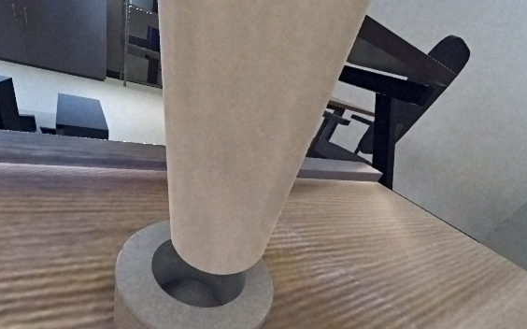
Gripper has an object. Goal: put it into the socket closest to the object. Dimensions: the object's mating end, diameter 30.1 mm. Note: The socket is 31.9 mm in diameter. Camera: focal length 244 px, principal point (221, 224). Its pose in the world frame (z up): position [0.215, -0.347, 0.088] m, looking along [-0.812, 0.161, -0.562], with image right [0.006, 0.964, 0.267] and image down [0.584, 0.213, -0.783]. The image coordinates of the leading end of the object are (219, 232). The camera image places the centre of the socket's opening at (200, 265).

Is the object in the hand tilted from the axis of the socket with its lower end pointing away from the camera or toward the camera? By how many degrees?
14 deg away

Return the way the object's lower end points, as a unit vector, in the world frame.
[-0.22, 0.14, -0.97]

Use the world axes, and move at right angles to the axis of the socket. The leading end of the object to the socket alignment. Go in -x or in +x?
+x

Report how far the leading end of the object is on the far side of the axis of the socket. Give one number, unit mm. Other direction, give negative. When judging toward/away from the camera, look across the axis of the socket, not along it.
3.1

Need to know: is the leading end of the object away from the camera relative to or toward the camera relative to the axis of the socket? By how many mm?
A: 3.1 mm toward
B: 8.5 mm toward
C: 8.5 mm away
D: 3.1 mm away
D

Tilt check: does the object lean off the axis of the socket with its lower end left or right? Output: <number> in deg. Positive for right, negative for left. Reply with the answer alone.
6

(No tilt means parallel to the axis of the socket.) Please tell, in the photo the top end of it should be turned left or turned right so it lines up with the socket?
right

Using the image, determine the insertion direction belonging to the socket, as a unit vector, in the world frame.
[0.00, 0.00, -1.00]

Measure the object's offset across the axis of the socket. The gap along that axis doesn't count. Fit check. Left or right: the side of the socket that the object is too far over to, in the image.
Right

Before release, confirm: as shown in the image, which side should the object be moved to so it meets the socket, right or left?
Left
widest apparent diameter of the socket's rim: 96 px
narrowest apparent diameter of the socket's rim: 70 px
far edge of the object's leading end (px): (228, 201)
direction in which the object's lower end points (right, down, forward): [-0.12, 0.66, 0.74]
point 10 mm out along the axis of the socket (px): (207, 243)
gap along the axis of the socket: 13.3 mm
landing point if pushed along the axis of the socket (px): (209, 261)
